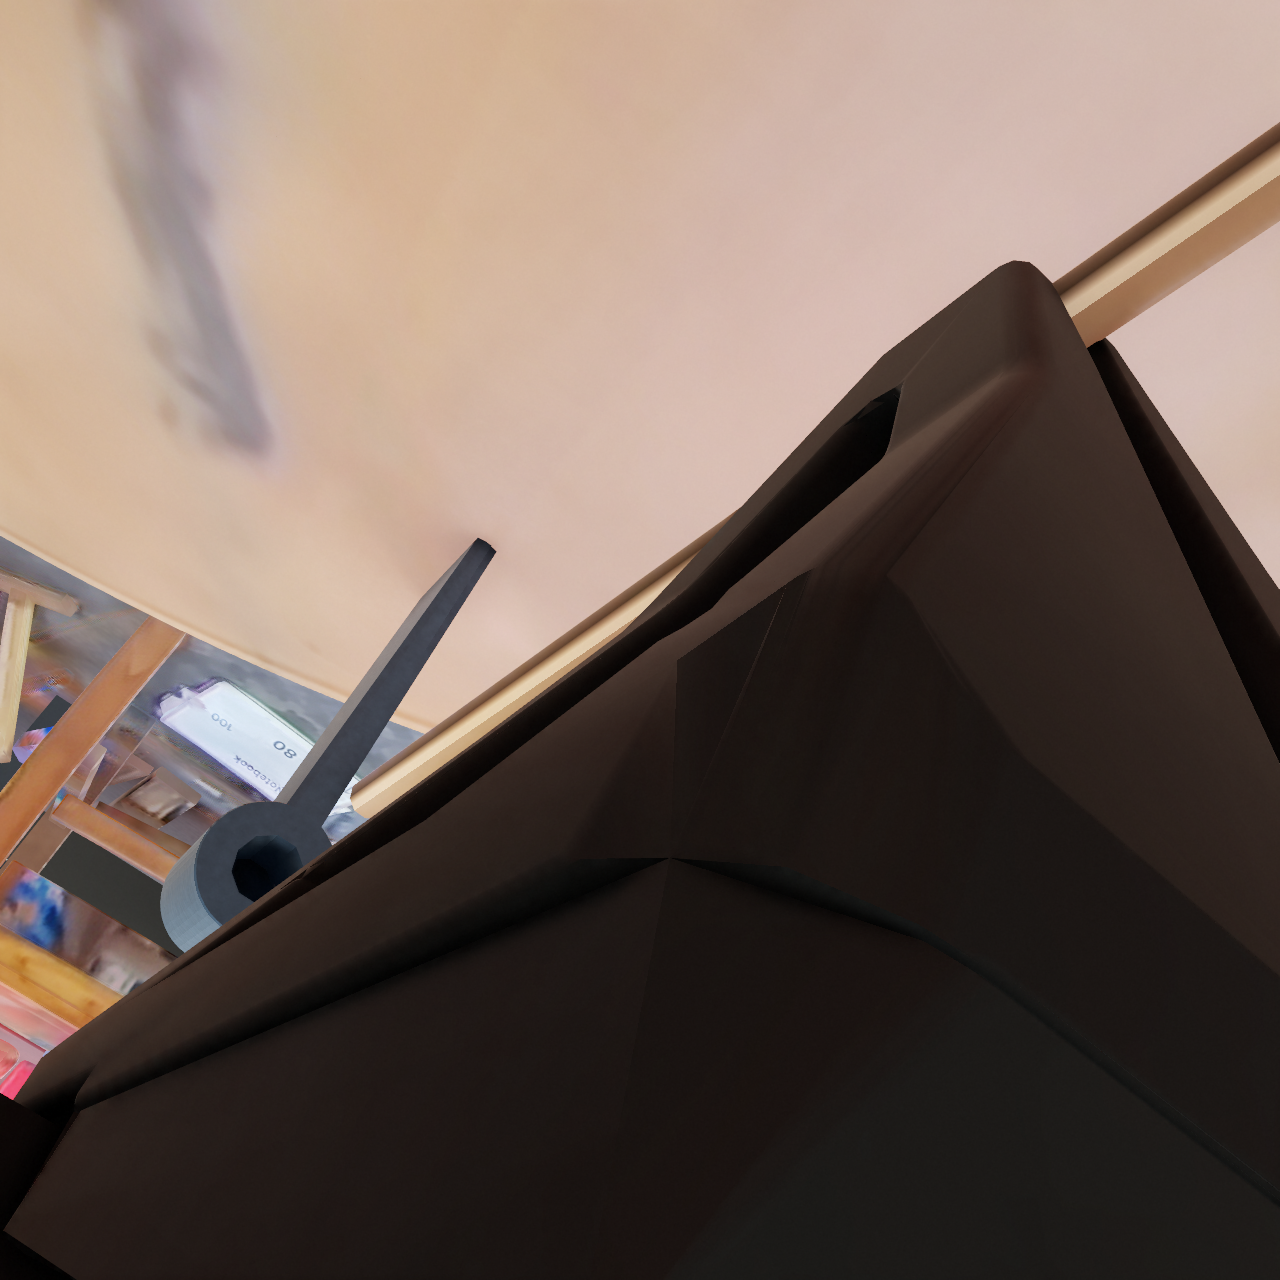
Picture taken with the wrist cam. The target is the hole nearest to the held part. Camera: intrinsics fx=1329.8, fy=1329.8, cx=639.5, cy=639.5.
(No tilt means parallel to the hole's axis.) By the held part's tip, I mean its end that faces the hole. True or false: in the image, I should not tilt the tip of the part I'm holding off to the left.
True
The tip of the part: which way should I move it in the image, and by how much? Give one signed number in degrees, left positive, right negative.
-7°
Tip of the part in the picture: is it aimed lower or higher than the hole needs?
lower
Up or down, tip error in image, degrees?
Down 5°
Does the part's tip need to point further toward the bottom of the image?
No
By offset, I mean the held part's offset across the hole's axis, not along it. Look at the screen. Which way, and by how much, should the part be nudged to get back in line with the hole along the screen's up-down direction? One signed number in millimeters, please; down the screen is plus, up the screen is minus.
+6 mm
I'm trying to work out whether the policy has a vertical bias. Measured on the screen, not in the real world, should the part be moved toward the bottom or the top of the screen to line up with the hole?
Bottom
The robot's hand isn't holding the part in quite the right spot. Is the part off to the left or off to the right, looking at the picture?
It's off to the right.
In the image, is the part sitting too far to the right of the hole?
Yes
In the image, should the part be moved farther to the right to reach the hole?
No
